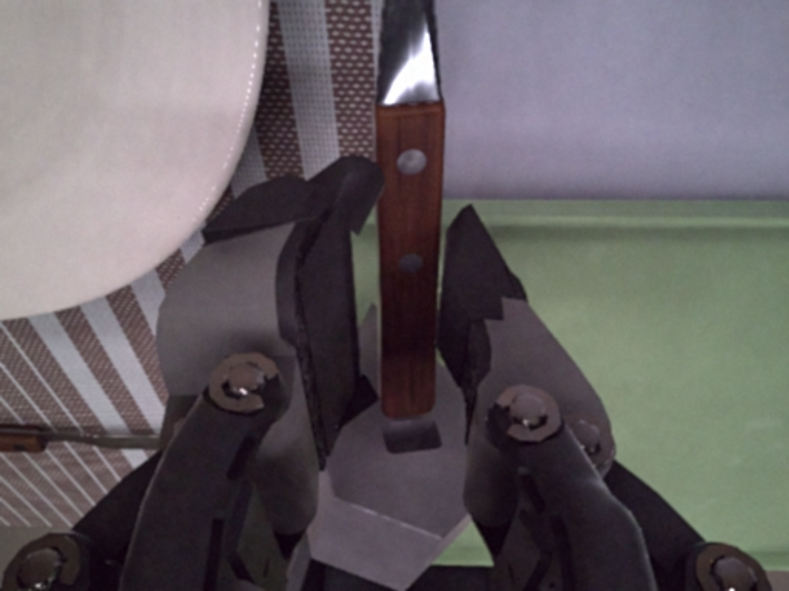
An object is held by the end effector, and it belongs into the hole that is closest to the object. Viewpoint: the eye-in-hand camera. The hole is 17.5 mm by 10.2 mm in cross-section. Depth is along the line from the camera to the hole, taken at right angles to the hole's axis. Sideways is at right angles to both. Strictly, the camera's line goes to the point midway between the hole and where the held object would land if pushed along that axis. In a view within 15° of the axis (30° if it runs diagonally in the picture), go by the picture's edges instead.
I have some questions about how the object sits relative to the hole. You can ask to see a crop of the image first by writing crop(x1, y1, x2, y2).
crop(310, 250, 520, 460)
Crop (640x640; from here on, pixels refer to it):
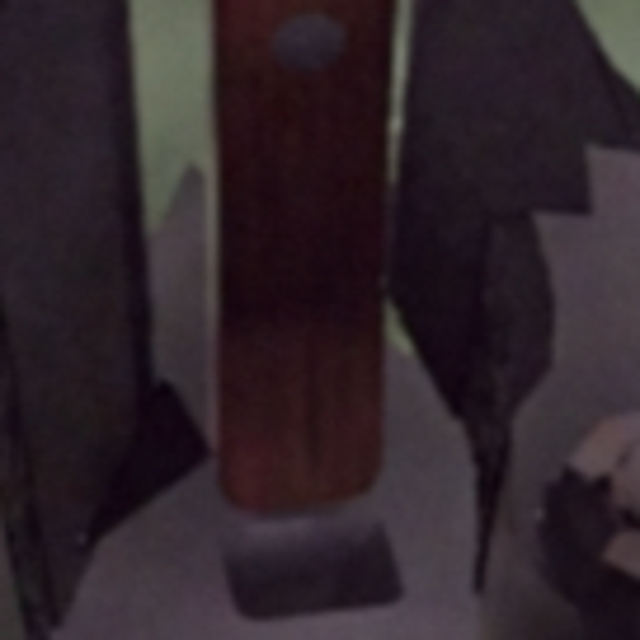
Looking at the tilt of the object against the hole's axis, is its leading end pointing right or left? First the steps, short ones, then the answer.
Leading end at [296, 476]
50 mm back along its center line: [297, 117]
If it were straight, that would be at [451, 134]
The difference has a component of 145.0 px left
At about 12.79 px/mm, that's 145.0 / 12.79 = 11.3 mm
Its back end leans asin(11.3 / 50) = 13° that way, so its leading end points right
=> right
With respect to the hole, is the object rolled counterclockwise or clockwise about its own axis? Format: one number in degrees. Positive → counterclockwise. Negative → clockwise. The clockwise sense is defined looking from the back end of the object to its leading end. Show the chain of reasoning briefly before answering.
Across its leading end, its midline runs from [227, 484] to [364, 467]
Matched to the hole, that would run from [229, 491] to [362, 461]
So it's rolled about 7° clockwise
=> -7
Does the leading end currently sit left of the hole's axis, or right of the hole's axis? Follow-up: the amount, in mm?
5.1 mm left
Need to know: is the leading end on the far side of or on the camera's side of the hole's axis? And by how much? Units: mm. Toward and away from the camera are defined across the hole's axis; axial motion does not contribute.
5.7 mm to the far side
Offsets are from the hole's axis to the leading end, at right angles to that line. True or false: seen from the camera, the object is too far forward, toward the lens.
False
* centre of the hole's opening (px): [311, 566]
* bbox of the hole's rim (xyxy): [218, 513, 402, 621]
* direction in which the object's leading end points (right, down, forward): [0.01, 0.69, 0.72]
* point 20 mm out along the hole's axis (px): [367, 453]
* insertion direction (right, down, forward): [-0.23, 0.67, 0.71]
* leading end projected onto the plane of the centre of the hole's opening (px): [285, 499]
